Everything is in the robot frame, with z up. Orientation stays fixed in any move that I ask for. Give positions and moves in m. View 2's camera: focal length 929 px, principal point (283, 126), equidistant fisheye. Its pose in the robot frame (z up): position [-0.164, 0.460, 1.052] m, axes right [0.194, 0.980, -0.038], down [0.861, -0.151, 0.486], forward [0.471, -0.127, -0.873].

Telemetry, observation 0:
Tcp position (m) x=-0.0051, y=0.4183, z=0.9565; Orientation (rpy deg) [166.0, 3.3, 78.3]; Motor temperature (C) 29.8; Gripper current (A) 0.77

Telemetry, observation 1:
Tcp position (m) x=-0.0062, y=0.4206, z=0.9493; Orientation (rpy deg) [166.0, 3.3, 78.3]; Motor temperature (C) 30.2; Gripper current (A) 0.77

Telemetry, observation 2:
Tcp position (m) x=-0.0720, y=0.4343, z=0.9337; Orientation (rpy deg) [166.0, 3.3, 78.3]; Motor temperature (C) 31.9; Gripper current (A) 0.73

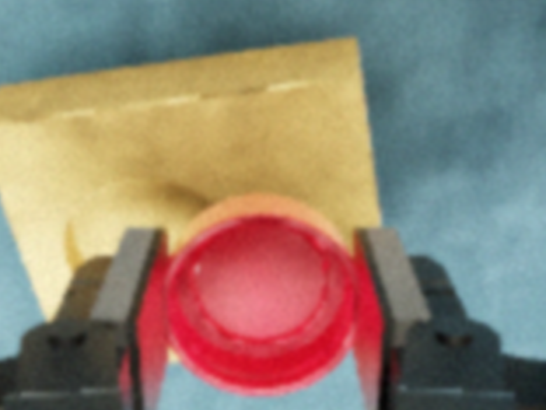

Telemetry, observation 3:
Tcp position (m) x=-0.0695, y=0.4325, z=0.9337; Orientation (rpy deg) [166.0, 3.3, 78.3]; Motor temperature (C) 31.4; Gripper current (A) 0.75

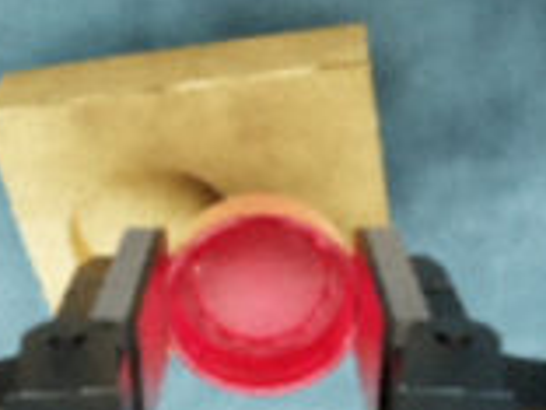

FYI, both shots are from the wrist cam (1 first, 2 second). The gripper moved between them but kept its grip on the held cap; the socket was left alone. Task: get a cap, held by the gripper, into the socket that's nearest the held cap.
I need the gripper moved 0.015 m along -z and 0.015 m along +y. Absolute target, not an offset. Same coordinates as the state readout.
x=-0.0695, y=0.4475, z=0.9187

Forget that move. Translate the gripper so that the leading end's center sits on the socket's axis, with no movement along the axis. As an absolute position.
x=-0.0663, y=0.4101, z=0.9337
